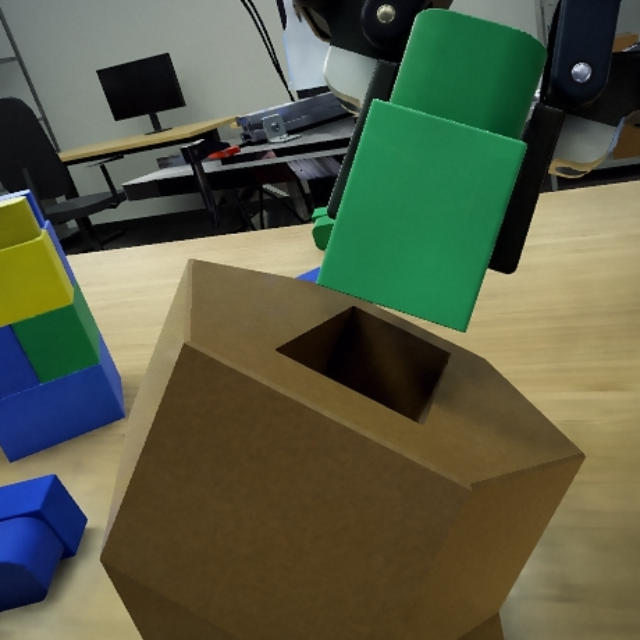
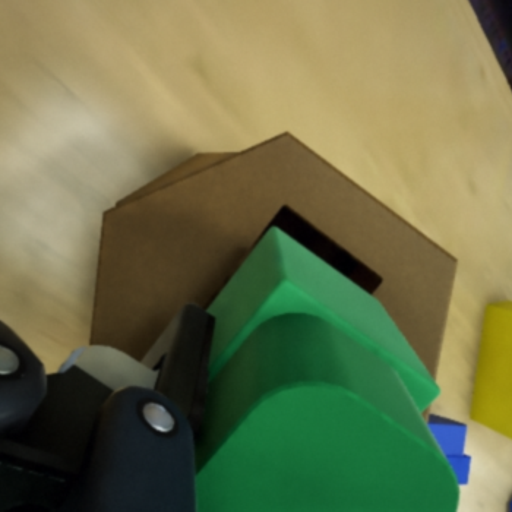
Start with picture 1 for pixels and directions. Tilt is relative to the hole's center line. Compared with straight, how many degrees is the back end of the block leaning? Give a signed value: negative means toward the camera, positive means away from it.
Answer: +7°
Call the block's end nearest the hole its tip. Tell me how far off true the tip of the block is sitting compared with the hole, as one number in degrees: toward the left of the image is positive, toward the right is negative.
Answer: -7°
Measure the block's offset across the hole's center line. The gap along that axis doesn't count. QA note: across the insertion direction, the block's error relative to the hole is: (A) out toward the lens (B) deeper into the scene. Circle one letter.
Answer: B
